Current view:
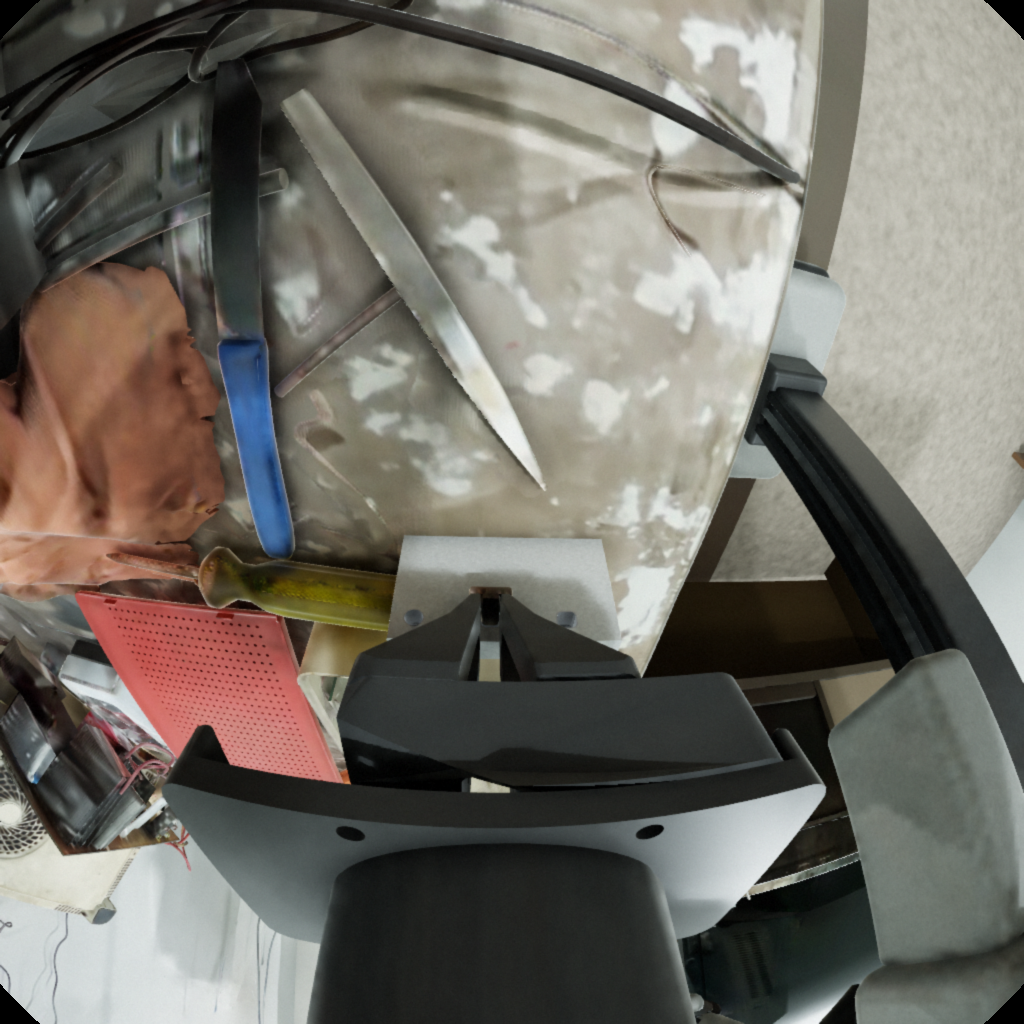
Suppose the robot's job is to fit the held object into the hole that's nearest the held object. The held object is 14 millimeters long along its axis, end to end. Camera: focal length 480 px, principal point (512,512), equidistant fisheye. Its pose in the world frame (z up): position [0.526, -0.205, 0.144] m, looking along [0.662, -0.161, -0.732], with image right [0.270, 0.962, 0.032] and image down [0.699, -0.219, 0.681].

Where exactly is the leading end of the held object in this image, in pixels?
(489,620)
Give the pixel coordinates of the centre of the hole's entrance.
(490,619)
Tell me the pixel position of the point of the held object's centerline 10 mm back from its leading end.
(490,600)
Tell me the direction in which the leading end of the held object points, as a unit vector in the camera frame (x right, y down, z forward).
[-0.06, 0.81, 0.58]
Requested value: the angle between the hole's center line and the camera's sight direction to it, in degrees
34°
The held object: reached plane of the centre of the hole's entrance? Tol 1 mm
no
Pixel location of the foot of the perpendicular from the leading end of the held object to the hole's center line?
(490,608)
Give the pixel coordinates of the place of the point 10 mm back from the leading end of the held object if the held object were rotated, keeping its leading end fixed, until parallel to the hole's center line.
(490,603)
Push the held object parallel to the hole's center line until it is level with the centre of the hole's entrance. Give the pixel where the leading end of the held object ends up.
(489,630)
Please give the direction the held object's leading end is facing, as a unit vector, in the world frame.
[0.94, -0.33, 0.13]
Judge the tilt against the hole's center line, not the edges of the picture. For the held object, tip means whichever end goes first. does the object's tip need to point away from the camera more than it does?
yes
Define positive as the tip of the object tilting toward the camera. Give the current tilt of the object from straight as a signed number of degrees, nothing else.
7
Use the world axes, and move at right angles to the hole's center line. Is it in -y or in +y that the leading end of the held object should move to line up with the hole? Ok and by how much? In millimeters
0 mm
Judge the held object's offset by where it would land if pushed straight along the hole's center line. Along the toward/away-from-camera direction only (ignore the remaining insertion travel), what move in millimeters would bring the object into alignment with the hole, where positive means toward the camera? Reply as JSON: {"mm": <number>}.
{"mm": -5}
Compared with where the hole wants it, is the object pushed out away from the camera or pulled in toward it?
Pulled in
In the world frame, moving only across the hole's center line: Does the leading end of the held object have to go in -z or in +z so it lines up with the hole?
-z
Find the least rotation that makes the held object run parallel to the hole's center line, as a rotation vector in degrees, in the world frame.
[2, 7, 0]
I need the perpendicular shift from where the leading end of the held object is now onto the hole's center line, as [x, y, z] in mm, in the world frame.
[0.1, 0.3, -4.9]
